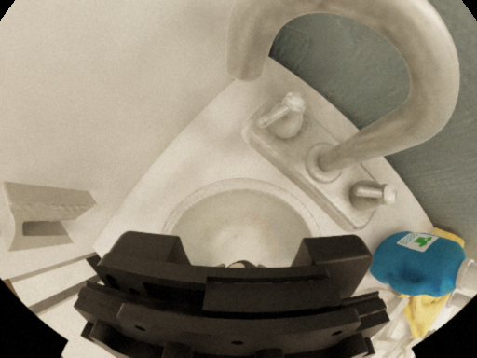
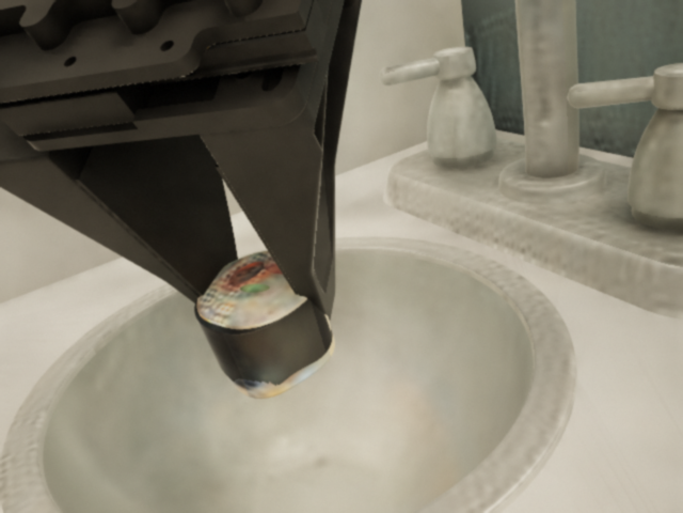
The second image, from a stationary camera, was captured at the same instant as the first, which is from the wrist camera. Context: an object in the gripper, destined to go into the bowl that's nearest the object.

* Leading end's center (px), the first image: (242, 275)
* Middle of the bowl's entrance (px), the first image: (240, 266)
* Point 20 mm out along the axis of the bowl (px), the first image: (241, 274)
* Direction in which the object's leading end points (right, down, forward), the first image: [0.02, -0.03, 1.00]
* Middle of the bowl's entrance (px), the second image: (285, 356)
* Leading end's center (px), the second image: (279, 357)
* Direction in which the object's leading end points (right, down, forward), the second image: [0.22, 0.81, 0.54]
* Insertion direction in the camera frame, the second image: [0.17, 0.88, 0.44]
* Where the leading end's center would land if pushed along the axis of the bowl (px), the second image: (282, 370)
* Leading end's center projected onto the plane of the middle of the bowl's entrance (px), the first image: (242, 273)
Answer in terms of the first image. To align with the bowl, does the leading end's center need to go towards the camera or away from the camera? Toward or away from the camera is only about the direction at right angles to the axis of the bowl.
Towards
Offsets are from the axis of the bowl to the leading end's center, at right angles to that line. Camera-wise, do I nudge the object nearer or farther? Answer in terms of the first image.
nearer
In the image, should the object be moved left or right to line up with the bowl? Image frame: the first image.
Left
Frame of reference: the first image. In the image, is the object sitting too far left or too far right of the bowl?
Right
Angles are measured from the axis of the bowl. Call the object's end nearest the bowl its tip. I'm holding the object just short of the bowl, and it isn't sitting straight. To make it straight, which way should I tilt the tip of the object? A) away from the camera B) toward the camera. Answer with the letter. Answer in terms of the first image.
A
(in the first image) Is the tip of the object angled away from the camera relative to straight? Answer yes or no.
no
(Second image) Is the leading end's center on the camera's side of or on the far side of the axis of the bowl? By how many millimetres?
6.8 mm to the camera's side
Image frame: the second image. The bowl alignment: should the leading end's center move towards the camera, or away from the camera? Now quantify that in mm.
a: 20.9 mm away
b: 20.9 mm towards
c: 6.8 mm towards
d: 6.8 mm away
d
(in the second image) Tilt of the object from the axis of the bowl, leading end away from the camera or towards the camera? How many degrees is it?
6° away
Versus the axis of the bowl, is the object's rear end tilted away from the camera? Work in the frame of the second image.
No
